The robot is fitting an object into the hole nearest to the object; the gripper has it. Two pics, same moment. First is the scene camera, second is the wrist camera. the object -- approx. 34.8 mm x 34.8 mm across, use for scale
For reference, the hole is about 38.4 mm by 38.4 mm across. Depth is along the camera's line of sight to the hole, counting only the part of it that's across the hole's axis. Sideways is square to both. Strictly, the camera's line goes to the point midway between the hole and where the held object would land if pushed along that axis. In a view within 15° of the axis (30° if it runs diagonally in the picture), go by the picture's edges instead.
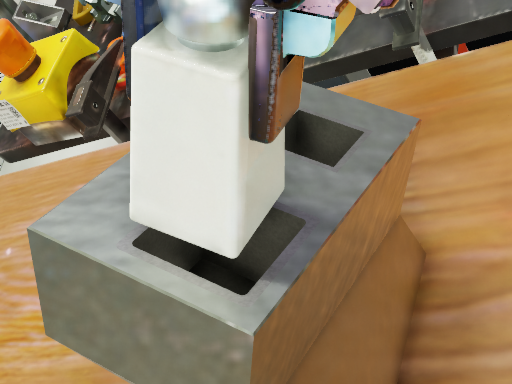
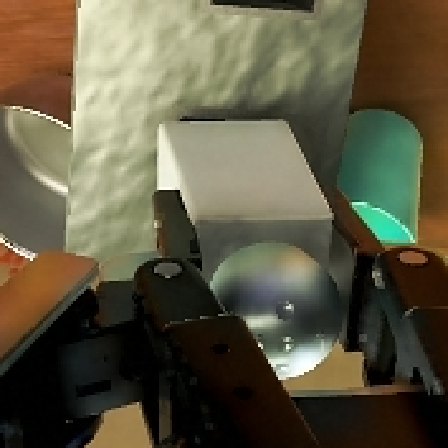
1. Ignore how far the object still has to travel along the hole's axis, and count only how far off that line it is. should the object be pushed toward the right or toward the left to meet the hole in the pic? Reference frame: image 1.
toward the right

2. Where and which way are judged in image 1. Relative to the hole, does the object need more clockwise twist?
Yes.

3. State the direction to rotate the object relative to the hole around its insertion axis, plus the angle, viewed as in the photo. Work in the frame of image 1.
clockwise, 4.7°

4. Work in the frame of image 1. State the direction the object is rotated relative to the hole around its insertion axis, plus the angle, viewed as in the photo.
counterclockwise, 4.7°

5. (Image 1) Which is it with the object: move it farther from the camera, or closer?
Move it closer to the camera, 6 mm.

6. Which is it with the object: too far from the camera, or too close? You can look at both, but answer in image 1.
Too far from the camera, 6 mm.

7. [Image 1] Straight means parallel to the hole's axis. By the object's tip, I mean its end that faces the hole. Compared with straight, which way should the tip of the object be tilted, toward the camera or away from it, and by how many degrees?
Toward the camera, 4.5°

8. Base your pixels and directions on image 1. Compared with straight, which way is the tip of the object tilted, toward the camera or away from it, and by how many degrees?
Away from the camera, 4.5°

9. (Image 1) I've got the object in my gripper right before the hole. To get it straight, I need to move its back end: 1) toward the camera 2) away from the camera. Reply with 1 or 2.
2
